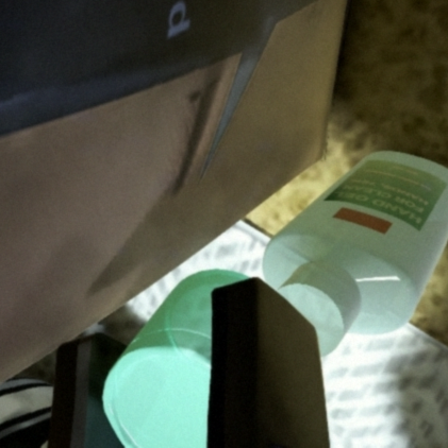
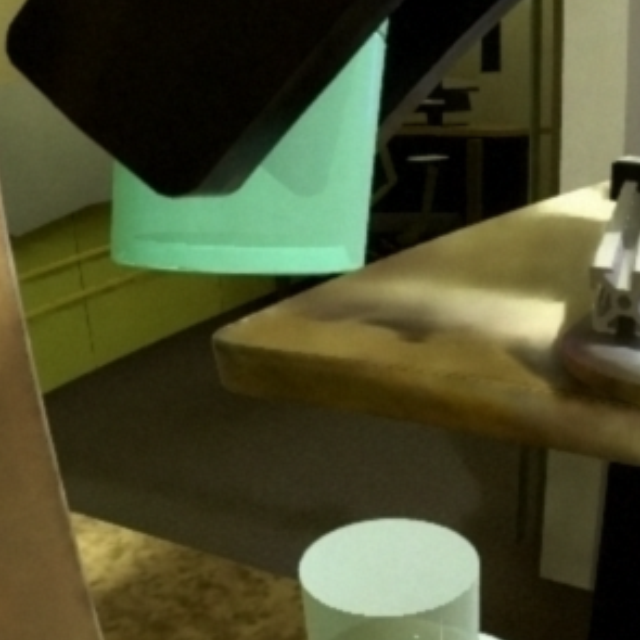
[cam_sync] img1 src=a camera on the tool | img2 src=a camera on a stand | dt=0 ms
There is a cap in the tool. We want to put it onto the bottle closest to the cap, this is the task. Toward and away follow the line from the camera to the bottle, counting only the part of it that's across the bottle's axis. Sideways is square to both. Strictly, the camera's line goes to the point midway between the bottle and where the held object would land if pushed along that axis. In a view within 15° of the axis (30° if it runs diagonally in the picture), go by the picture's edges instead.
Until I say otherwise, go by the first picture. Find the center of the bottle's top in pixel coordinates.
(303, 321)
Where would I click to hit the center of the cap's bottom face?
(225, 326)
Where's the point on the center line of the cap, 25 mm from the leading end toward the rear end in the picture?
(176, 412)
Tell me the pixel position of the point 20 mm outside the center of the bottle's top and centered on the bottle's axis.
(267, 369)
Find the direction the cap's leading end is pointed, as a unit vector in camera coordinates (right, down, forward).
[0.22, -0.33, 0.92]
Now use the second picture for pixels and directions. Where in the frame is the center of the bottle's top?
(389, 563)
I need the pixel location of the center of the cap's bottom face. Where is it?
(237, 261)
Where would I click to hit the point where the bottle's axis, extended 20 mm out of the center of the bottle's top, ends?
(381, 366)
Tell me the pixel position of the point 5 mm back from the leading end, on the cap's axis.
(240, 206)
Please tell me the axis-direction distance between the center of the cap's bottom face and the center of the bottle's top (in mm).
29.0 mm
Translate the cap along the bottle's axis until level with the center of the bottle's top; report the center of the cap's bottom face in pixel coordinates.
(267, 541)
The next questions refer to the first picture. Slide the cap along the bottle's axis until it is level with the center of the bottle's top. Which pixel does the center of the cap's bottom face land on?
(286, 263)
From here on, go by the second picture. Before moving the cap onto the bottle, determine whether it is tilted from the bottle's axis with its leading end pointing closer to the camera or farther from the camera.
closer
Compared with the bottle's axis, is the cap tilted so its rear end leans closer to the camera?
no
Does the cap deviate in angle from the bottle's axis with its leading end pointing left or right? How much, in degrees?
left, 7.7 degrees
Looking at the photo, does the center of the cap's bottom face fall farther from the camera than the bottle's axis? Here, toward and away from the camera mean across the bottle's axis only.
yes
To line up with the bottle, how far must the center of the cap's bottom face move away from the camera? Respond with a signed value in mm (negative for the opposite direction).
-6.3
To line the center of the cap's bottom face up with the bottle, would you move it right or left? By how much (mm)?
right, 11.9 mm
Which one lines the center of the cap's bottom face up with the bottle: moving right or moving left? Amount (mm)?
right, 11.9 mm
